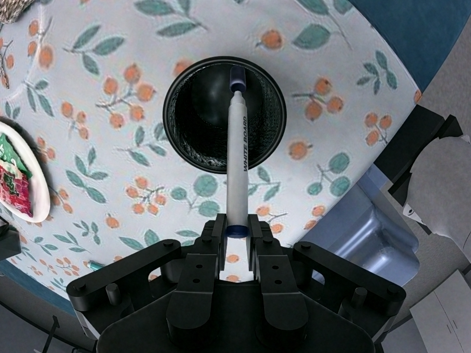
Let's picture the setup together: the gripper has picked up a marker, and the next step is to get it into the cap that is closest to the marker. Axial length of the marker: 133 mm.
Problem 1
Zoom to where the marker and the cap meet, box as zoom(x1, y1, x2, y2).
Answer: zoom(170, 50, 270, 150)
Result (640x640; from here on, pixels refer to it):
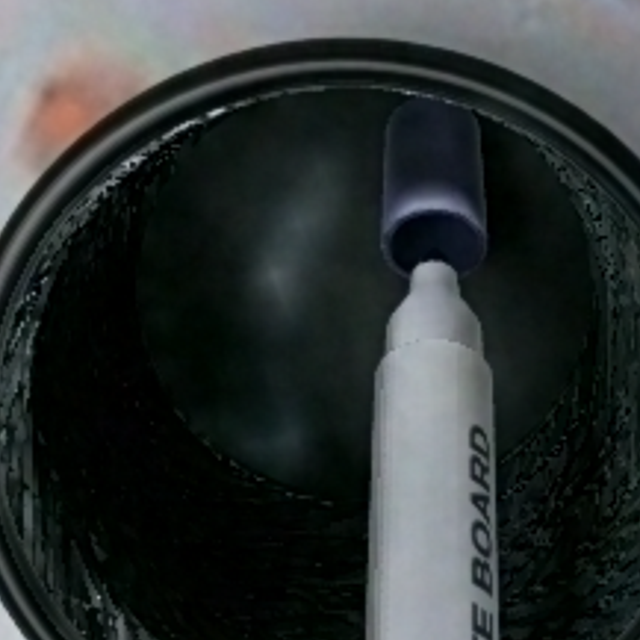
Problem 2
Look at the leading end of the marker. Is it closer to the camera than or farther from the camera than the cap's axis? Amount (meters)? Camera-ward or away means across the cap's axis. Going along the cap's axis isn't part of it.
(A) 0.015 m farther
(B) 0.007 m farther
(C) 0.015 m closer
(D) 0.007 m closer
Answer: D
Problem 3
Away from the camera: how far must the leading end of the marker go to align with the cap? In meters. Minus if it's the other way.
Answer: +0.007
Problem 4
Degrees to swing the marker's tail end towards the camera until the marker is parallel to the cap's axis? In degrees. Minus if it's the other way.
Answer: -0.3
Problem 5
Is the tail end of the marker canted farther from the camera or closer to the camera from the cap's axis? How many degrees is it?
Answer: 0.3° closer
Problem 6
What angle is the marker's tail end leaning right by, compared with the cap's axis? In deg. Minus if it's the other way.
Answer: -0.8
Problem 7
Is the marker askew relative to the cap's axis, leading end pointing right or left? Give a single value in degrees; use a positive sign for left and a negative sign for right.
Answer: -0.8
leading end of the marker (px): (434, 250)
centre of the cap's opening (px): (434, 246)
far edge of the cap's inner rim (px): (435, 279)
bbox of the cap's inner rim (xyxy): [389, 213, 479, 279]
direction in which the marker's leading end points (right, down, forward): [0.01, -0.89, 0.46]
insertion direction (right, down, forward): [0.00, -0.89, 0.46]
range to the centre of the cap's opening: 23.1 cm
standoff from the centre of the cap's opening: 0.009 m
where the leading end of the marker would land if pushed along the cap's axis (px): (433, 210)
